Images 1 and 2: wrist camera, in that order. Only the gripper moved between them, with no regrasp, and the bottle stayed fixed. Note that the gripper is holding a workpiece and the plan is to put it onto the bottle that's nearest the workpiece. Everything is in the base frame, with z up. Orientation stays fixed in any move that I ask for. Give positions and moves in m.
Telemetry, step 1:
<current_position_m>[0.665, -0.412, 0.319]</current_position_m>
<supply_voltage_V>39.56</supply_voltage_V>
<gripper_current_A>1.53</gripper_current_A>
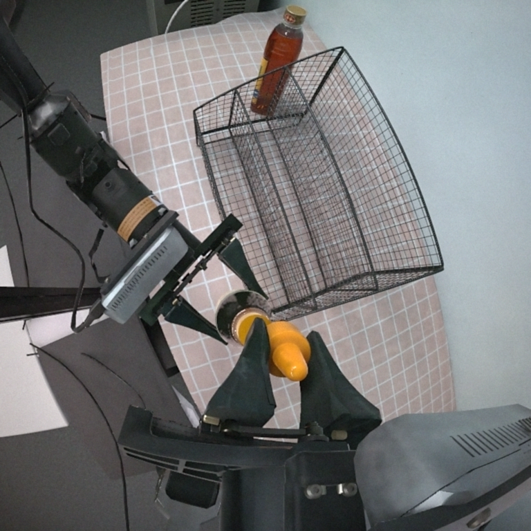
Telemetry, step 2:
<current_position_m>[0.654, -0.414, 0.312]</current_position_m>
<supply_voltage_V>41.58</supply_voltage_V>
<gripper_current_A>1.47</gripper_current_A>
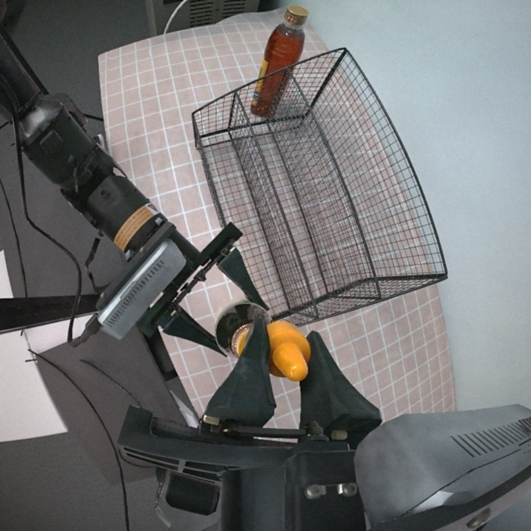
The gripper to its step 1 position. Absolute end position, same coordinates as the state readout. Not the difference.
[0.665, -0.412, 0.319]
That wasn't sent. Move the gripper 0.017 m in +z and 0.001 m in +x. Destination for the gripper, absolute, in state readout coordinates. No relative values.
[0.655, -0.414, 0.329]
